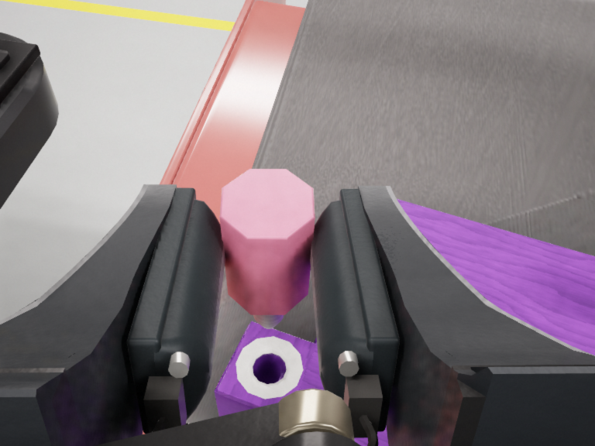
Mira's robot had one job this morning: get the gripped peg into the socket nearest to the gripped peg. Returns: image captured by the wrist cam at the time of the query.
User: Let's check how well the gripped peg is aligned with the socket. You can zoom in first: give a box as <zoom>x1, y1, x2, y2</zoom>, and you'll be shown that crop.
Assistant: <zoom>210, 250, 380, 420</zoom>
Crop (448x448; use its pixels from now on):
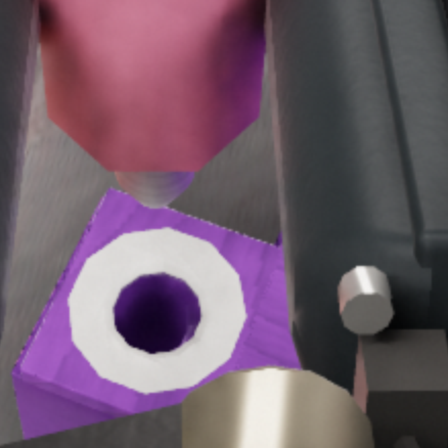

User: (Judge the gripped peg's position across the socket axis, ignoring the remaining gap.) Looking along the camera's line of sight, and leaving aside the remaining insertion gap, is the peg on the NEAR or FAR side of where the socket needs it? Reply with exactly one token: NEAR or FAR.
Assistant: FAR

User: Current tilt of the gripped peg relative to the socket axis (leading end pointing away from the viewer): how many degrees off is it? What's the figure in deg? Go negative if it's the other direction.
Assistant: 1

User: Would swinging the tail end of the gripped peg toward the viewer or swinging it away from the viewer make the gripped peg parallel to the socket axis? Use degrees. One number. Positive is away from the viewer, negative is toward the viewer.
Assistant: 1
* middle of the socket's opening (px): (157, 307)
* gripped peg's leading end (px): (155, 191)
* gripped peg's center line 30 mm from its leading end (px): (153, 20)
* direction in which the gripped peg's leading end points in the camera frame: [-0.03, 0.63, 0.78]
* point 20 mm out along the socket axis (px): (155, 218)
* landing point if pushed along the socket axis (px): (156, 274)
